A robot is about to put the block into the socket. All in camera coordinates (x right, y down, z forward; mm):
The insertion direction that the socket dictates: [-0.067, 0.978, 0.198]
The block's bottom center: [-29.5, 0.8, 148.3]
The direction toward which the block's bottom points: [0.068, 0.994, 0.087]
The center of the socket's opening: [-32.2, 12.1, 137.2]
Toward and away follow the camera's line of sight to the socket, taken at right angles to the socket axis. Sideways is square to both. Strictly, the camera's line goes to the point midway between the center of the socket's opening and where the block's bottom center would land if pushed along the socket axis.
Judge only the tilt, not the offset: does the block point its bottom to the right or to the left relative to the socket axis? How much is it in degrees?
6.3 deg right
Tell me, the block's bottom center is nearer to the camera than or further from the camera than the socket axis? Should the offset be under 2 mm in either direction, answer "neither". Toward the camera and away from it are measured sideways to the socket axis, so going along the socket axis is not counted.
further
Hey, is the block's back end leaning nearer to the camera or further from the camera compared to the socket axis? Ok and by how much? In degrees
7.9 deg further
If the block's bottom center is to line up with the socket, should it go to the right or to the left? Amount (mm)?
5 mm left
